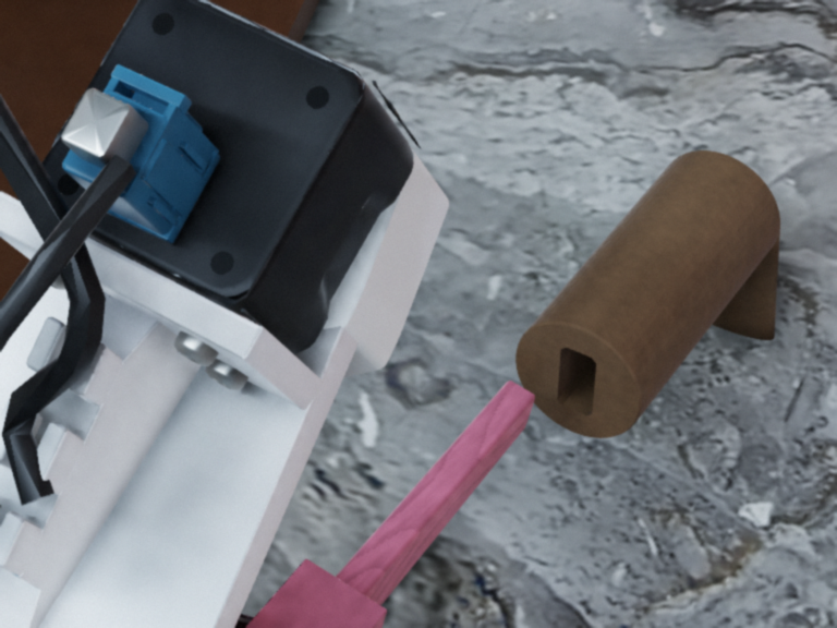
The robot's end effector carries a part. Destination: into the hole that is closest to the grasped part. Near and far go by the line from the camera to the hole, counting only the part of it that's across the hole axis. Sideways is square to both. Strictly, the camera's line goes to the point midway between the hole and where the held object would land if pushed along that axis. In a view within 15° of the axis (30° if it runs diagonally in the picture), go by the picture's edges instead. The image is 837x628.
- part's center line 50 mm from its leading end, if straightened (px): (370, 578)

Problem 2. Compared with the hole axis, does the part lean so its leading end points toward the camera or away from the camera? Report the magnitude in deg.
toward, 0.1 degrees
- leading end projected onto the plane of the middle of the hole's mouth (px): (541, 374)
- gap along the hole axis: 8.6 mm
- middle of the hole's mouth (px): (576, 381)
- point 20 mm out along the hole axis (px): (522, 448)
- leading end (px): (518, 402)

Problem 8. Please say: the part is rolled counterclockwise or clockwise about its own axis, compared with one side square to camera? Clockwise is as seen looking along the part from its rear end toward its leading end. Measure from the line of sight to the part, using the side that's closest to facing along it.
counterclockwise

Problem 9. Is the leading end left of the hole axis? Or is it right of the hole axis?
left

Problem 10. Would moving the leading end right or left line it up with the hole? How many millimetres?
right, 5.7 mm

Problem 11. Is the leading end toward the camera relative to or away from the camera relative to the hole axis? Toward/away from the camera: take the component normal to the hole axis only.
away

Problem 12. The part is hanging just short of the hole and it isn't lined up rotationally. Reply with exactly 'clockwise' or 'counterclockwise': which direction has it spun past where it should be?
clockwise

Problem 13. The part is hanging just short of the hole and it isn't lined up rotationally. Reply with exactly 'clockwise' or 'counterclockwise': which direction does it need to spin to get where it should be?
counterclockwise
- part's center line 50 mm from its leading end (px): (370, 578)
